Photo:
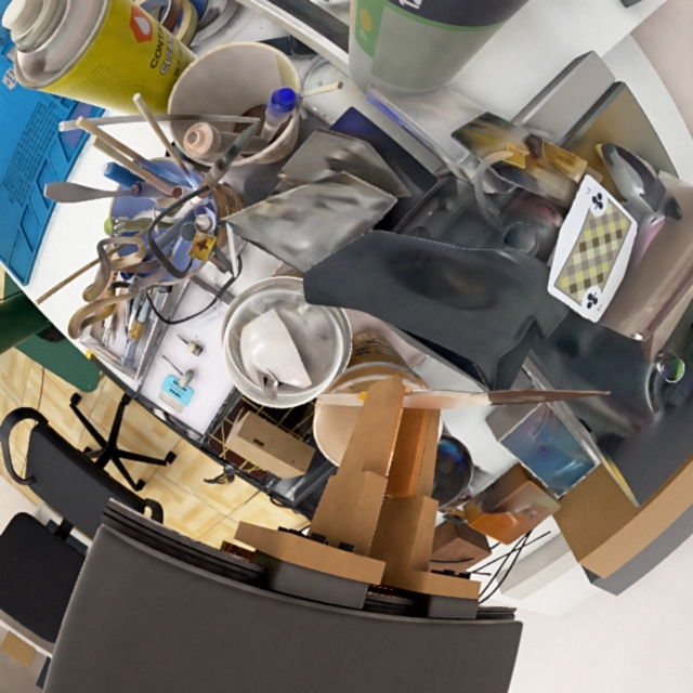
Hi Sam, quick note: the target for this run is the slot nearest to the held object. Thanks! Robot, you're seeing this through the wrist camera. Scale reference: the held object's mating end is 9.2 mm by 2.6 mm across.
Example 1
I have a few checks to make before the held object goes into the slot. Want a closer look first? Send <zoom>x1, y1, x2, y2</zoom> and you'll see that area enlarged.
<zoom>230, 320, 370, 460</zoom>
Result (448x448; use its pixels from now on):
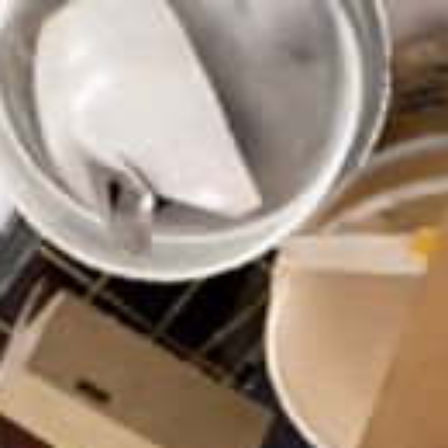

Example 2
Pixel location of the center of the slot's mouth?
[93, 391]

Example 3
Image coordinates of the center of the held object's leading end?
[288, 251]

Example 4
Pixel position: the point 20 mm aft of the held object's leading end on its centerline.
[336, 251]

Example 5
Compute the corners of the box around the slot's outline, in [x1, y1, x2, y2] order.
[75, 378, 110, 405]

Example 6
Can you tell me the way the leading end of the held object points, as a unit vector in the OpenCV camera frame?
[-0.45, 0.13, 0.89]

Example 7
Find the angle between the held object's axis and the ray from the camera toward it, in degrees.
22

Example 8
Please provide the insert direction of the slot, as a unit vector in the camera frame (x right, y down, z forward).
[-0.51, 0.42, 0.75]

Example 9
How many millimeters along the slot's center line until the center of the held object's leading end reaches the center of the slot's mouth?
Hard to tell at this size: roughly 94 to 125 mm. A closer look would settle it.

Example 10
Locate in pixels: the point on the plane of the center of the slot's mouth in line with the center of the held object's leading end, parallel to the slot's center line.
[88, 385]

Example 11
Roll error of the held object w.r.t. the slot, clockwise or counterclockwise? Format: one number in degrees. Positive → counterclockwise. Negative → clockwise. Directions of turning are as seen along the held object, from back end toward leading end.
2

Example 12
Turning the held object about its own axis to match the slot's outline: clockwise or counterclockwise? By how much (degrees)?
2° clockwise

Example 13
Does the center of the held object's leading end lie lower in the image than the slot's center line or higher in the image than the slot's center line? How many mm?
2 mm higher

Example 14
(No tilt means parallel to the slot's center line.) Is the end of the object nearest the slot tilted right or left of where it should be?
right

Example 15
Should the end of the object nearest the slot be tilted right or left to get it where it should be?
left

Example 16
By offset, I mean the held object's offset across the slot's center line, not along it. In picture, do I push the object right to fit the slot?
Yes

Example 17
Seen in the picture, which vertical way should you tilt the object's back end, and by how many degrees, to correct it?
Up, 19°

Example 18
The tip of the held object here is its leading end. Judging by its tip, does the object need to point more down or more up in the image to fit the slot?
down
